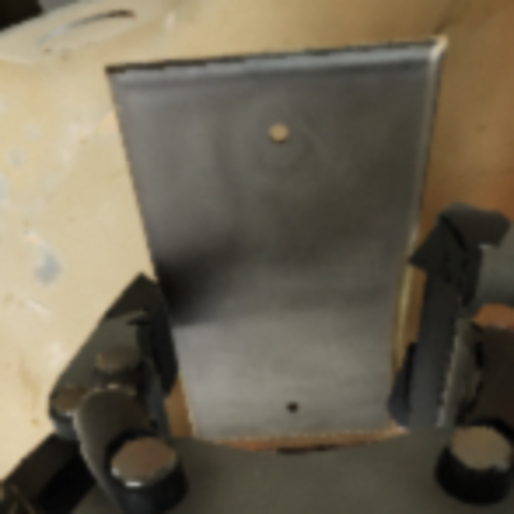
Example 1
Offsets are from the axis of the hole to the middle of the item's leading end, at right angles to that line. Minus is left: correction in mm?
3 mm
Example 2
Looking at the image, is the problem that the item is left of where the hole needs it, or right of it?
It's left of it.
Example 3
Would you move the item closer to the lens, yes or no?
Yes
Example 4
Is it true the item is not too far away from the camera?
No
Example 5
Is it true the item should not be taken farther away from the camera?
Yes
